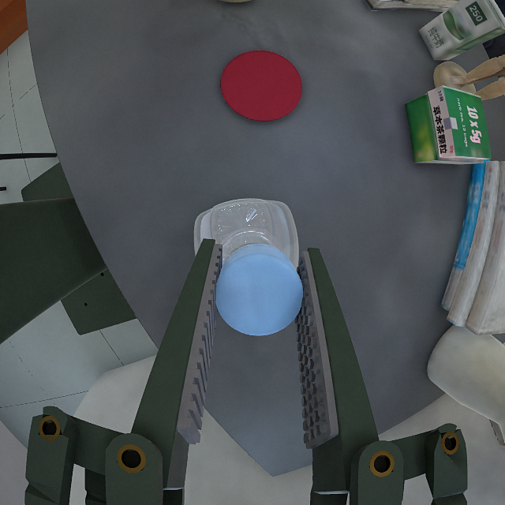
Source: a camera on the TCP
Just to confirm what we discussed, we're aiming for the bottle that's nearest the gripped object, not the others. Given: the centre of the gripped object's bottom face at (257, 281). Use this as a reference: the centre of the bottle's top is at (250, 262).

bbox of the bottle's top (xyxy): [215, 227, 284, 294]
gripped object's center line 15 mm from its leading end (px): (259, 294)
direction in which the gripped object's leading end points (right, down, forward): [-0.01, -0.20, 0.98]
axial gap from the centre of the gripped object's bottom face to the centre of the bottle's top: 19.5 mm
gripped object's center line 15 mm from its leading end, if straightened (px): (261, 294)
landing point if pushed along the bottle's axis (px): (254, 268)

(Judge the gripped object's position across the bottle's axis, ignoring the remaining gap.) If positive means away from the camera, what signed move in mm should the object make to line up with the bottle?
-3.5 mm

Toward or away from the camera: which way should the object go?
Toward the camera

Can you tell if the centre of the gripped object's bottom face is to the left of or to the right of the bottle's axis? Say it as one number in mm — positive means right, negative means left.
1.1

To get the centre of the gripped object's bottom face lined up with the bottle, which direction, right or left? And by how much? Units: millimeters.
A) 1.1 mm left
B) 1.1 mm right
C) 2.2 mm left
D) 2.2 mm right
A

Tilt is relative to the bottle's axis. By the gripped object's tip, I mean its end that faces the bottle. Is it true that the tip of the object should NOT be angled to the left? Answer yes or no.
no
